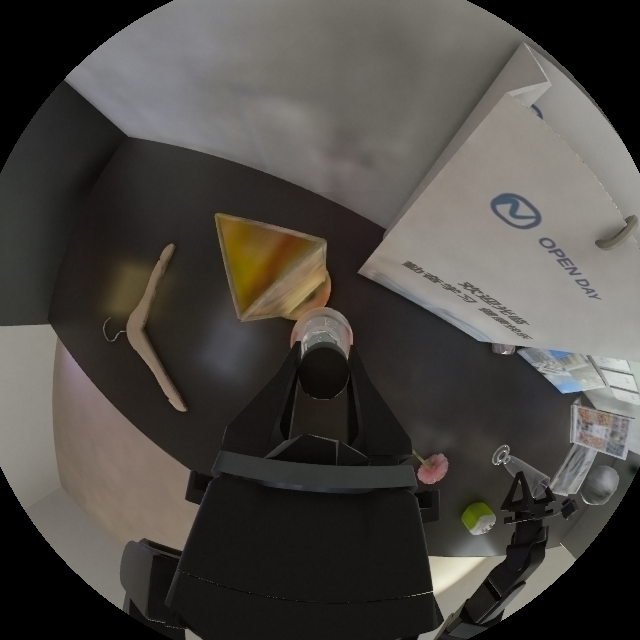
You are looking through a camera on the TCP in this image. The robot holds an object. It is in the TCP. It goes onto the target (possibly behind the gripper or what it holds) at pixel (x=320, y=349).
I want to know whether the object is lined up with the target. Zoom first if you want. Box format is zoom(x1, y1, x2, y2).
zoom(270, 290, 380, 400)
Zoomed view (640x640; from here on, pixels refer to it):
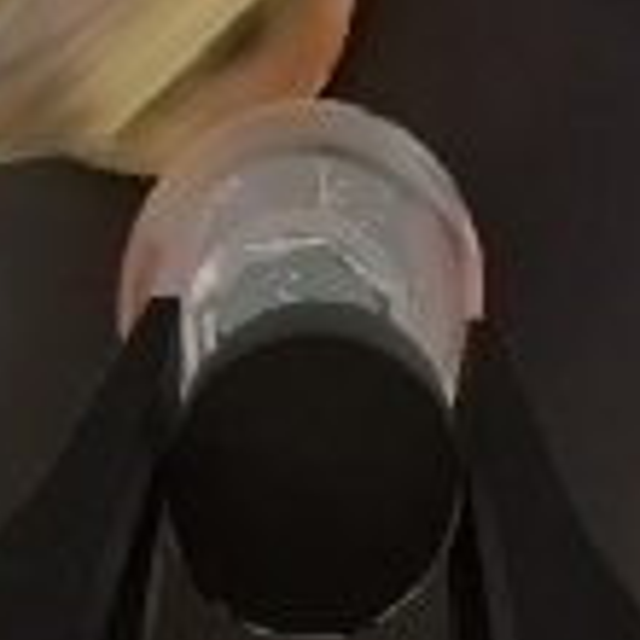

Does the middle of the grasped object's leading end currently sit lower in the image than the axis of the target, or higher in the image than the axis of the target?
lower

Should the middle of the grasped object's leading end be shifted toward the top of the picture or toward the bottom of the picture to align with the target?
up

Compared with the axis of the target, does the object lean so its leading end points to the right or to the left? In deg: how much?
0°

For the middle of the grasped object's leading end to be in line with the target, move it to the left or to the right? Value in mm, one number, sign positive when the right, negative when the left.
-2.7

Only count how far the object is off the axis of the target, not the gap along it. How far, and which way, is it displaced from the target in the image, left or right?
2.7 mm right

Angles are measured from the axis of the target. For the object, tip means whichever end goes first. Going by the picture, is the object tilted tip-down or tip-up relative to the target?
tip-up

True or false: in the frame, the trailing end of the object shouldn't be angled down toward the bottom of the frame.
True

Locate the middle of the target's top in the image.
[294, 346]

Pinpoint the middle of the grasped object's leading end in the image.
[313, 448]

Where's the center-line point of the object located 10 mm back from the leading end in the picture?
[312, 477]

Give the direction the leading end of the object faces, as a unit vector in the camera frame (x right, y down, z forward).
[0.03, -0.11, 0.99]

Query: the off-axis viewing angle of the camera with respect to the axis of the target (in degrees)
8

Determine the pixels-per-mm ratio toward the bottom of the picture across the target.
7.7

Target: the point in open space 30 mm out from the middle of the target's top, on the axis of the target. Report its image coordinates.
[289, 384]

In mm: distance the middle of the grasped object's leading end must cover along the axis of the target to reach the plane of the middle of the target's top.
Unclear when looking along the axis: roughly 16 to 35 mm. A side view would help.

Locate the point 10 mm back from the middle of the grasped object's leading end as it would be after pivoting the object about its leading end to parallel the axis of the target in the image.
[313, 469]

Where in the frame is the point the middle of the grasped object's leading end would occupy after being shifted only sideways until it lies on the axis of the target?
[289, 385]

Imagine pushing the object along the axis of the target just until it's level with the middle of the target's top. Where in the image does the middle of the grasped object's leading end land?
[314, 398]
